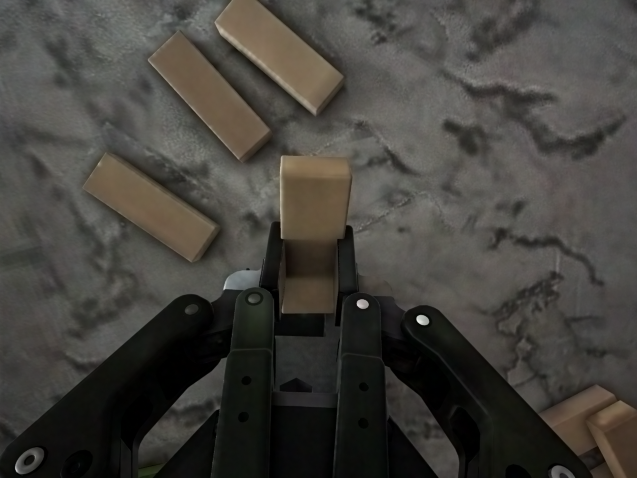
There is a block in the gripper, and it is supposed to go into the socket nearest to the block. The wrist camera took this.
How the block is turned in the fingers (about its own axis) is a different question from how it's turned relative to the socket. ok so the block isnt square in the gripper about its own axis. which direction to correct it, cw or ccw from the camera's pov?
cw
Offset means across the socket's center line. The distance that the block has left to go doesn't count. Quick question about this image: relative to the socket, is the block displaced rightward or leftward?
It's displaced rightward.
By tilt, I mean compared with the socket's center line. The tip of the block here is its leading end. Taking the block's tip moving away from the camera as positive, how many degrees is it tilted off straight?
5.9°
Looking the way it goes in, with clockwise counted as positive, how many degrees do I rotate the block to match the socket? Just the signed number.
+2.8
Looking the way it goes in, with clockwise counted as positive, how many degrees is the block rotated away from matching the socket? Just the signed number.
-2.8
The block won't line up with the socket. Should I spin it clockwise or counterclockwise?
Spin it 2.8° clockwise.
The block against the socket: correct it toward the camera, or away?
toward the camera
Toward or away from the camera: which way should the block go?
Toward the camera
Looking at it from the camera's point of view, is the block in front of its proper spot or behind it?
behind
